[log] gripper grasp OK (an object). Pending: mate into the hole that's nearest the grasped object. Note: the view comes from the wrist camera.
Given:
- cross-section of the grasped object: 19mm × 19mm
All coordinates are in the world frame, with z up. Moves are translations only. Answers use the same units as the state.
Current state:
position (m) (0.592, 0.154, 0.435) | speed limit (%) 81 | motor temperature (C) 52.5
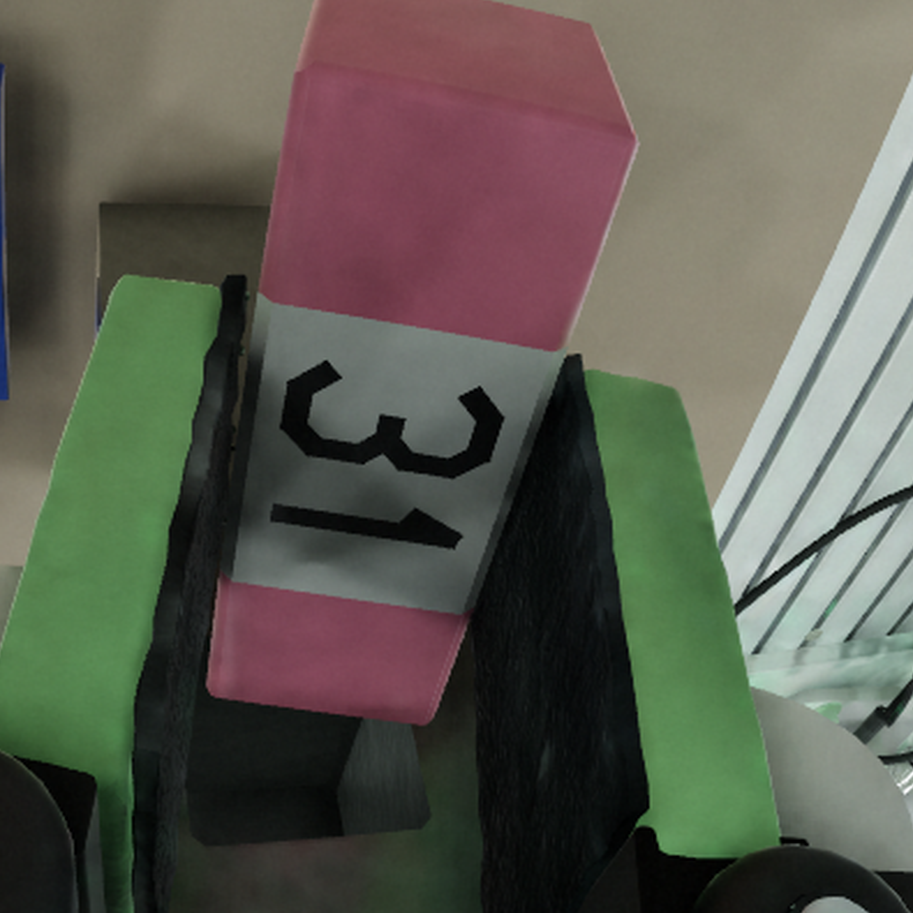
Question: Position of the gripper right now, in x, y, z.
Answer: (0.592, 0.154, 0.435)
